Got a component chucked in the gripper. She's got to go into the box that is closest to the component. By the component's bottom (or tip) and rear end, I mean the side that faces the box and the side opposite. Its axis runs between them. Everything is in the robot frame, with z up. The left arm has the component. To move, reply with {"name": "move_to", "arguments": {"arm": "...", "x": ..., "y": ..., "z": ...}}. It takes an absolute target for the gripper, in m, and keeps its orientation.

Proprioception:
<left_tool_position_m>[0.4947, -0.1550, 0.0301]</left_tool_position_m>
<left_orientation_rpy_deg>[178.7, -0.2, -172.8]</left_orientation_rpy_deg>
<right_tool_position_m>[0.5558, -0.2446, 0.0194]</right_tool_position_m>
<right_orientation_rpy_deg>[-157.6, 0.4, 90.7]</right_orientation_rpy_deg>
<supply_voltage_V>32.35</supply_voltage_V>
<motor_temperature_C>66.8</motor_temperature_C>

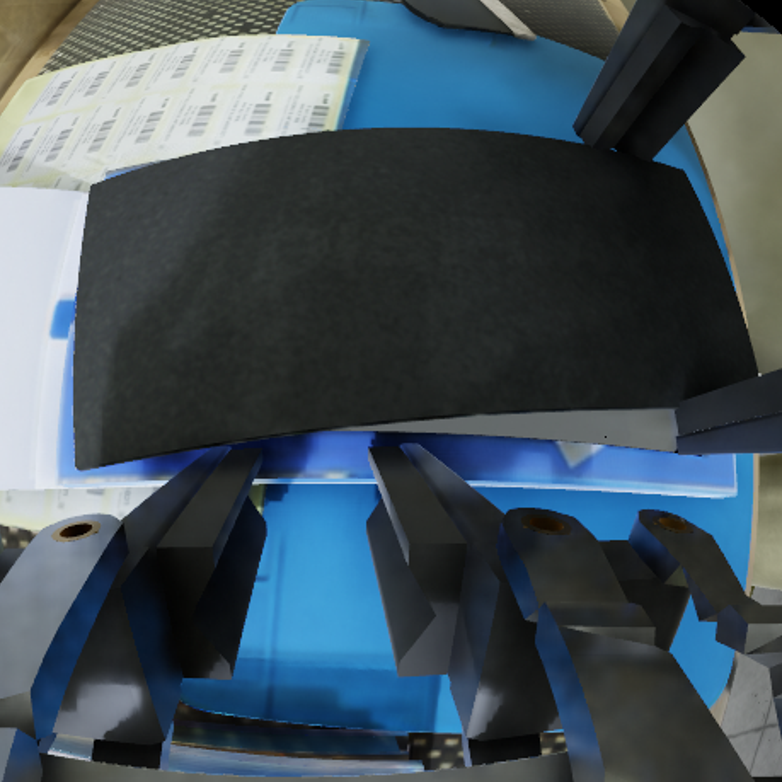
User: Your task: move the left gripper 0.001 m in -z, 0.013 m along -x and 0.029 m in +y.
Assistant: {"name": "move_to", "arguments": {"arm": "left", "x": 0.4817, "y": -0.1260, "z": 0.0291}}
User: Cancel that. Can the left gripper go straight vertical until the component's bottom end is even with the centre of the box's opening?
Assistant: {"name": "move_to", "arguments": {"arm": "left", "x": 0.4947, "y": -0.1550, "z": 0.0080}}
